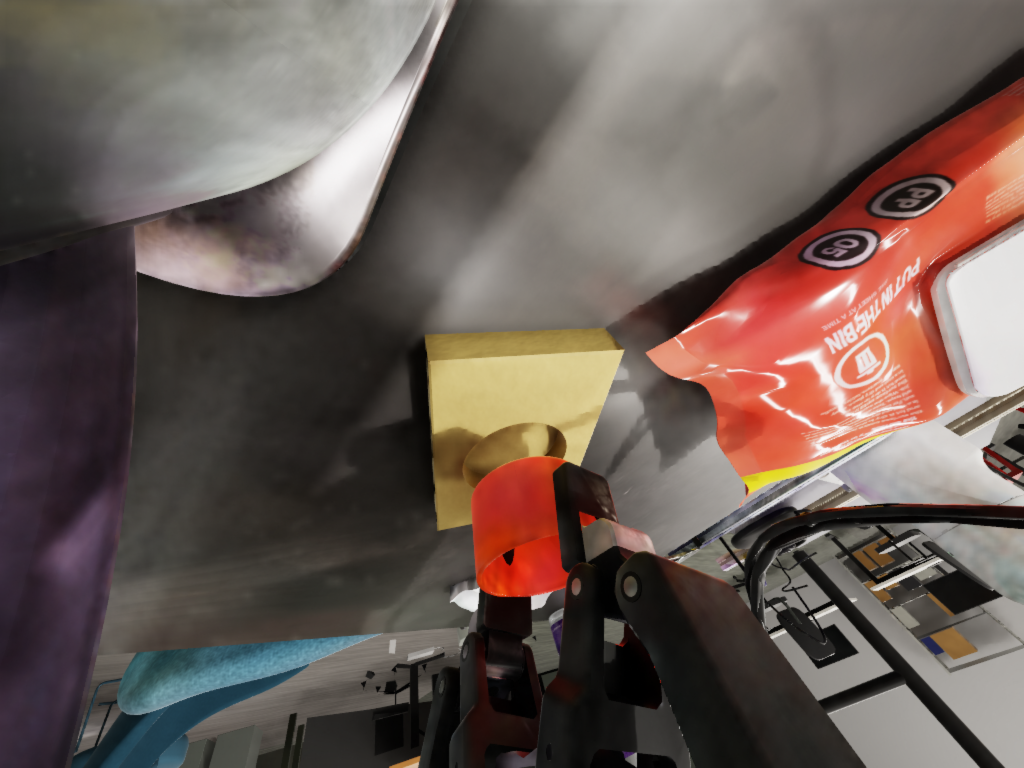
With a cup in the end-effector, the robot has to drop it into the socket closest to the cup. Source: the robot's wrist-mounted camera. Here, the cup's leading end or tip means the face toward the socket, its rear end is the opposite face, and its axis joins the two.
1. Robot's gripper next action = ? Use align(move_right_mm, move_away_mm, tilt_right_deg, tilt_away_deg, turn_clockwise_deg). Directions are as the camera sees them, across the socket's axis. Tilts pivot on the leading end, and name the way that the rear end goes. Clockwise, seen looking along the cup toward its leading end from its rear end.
align(-0.3, 0.0, 4, 2, 0)
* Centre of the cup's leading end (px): (526, 489)
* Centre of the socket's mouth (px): (516, 461)
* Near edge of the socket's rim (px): (504, 427)
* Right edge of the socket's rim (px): (566, 442)
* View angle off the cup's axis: 58 degrees
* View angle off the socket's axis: 55 degrees
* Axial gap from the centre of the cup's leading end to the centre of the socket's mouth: 16.2 mm
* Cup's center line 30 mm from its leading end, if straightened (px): (549, 556)
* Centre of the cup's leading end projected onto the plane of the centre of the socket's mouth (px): (516, 460)
